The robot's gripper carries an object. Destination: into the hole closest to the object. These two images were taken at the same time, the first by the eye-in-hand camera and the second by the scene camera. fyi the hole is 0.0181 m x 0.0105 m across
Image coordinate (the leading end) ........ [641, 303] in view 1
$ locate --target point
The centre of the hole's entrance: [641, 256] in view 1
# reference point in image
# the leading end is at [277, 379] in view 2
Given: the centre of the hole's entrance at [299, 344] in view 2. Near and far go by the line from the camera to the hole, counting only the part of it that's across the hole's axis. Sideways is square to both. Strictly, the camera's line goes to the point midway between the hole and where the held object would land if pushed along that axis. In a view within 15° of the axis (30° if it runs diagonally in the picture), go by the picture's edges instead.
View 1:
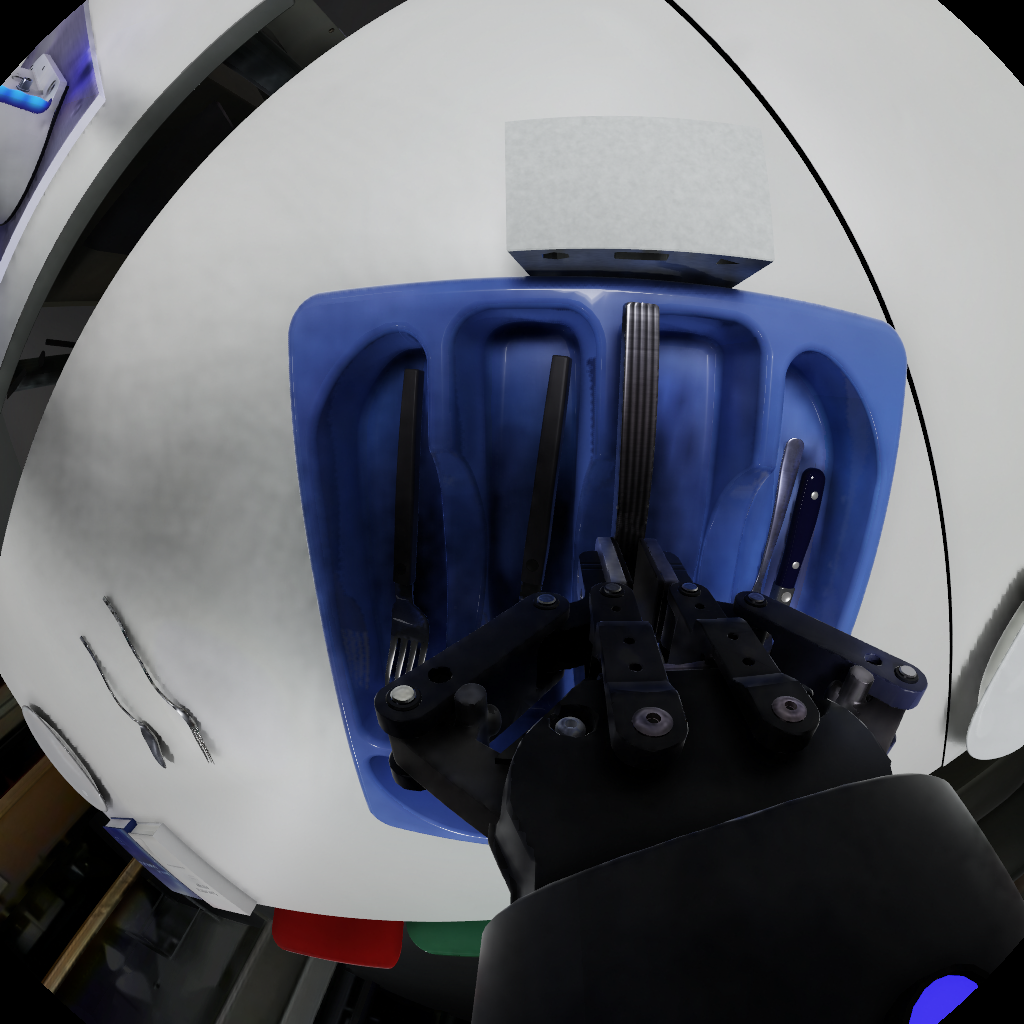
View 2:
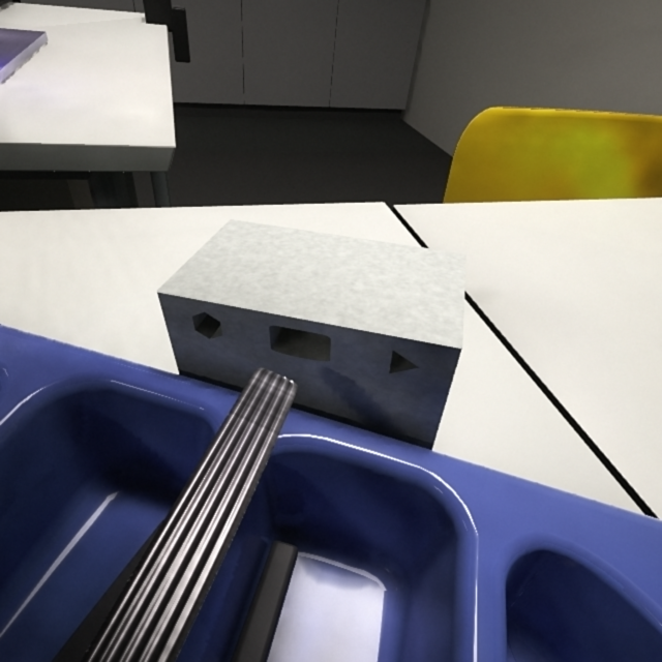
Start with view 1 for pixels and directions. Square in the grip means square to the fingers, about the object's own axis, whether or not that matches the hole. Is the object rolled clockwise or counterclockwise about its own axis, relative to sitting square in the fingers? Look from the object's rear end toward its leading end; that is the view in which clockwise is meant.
Clockwise

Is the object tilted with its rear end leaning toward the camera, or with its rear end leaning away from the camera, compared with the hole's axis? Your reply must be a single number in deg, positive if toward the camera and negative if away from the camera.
-1

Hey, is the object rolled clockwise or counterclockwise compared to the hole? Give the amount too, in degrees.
19° clockwise

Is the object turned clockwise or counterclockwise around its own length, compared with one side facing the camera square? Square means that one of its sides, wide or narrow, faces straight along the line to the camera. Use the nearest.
Clockwise

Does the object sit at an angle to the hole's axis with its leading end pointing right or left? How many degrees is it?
1° right
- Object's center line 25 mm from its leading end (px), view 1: [639, 377]
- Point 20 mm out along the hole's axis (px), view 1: [642, 313]
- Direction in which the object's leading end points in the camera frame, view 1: [0.00, -0.95, -0.33]
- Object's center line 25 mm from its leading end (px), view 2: [233, 462]
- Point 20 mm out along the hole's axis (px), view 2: [275, 394]
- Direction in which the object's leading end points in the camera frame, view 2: [0.28, -0.61, 0.74]
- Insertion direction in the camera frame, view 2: [0.25, -0.61, 0.75]
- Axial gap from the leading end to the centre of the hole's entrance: 16.8 mm
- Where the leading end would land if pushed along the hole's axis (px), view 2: [297, 338]
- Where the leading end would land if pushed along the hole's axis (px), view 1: [640, 254]

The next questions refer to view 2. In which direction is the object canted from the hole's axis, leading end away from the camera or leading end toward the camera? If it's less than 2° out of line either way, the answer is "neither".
neither

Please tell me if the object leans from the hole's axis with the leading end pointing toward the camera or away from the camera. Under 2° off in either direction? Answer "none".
none
